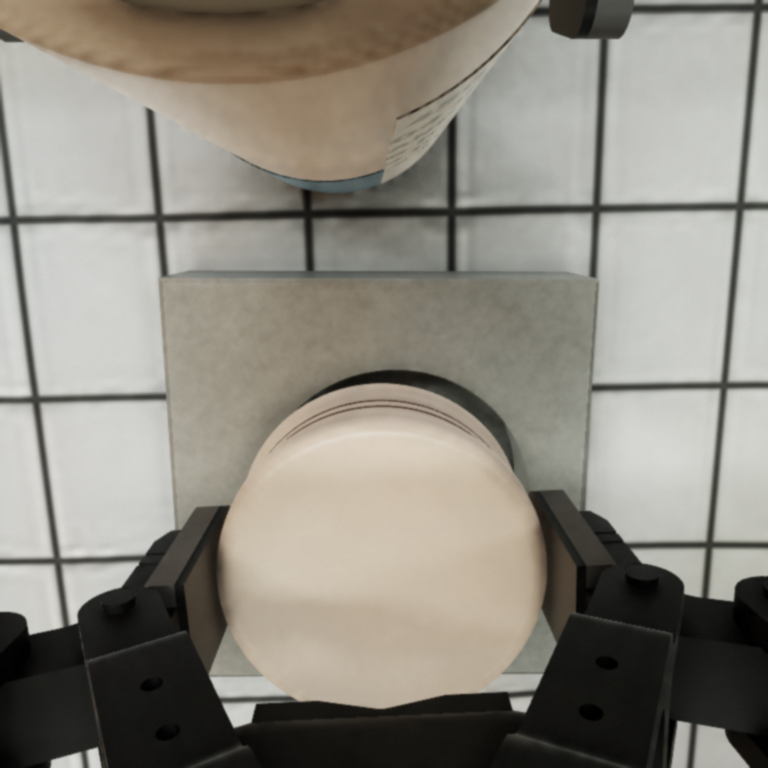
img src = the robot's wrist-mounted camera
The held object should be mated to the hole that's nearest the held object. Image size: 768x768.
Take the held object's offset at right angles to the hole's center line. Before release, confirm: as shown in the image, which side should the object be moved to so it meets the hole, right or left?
Right
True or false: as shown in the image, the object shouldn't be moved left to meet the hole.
True
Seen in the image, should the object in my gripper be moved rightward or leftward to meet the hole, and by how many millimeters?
Rightward, 3.4 mm
